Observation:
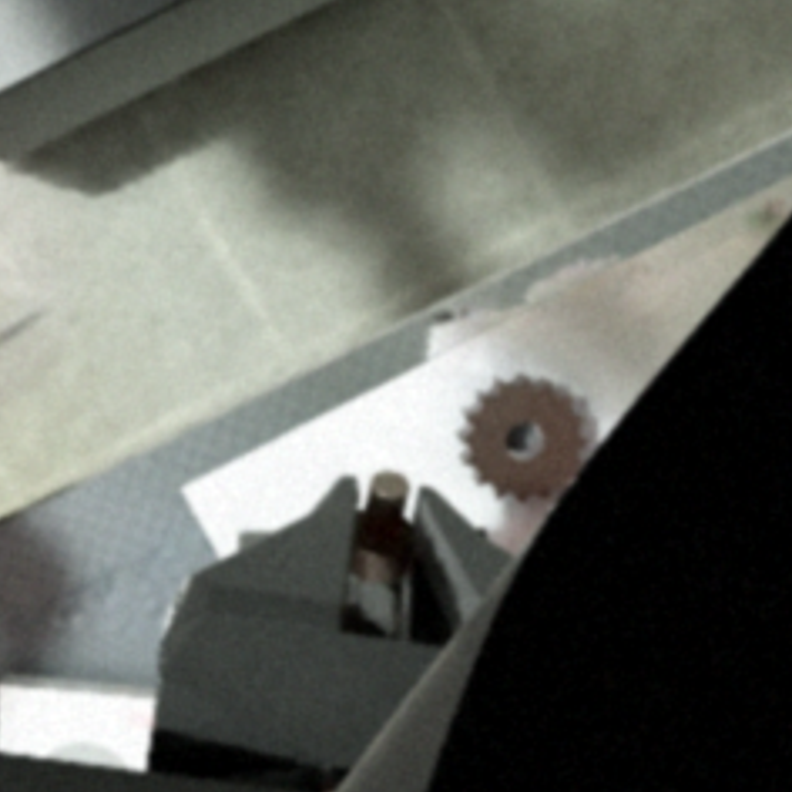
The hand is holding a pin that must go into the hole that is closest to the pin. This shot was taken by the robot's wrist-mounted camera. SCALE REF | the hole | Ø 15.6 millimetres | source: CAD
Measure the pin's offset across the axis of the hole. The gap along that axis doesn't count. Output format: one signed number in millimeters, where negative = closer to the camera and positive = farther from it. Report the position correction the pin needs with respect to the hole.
3.2
